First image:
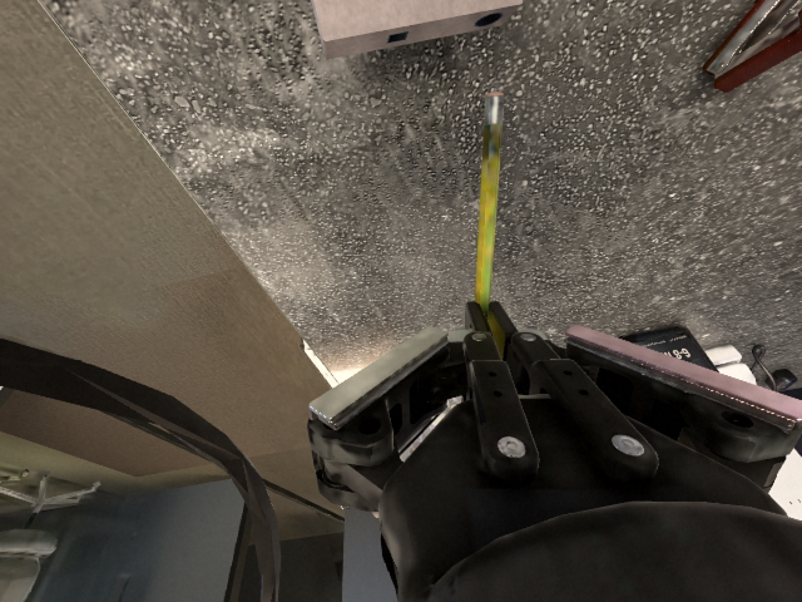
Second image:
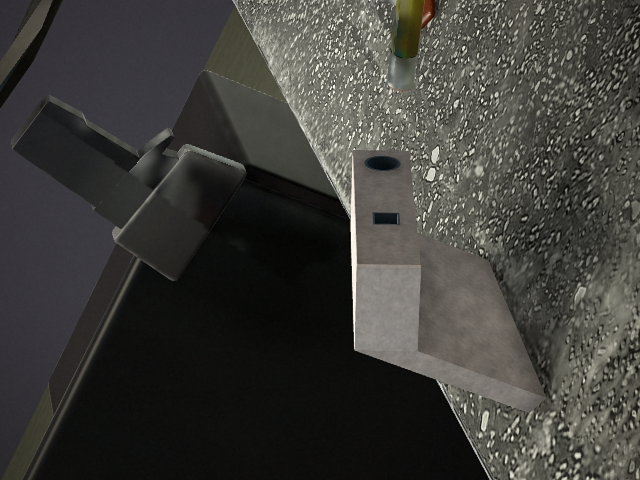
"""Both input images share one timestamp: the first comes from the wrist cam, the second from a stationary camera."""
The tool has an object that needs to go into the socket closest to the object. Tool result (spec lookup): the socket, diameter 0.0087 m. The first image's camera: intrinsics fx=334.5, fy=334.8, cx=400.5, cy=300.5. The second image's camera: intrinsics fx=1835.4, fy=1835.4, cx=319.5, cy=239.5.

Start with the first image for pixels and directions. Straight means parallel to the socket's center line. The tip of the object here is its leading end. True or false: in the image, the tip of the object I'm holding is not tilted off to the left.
True
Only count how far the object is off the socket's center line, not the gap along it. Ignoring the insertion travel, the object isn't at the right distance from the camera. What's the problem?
It's too far from the camera.
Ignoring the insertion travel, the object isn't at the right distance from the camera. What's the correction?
Bring it closer to the camera.
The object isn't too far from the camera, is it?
Yes, it is.
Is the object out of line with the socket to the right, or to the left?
left
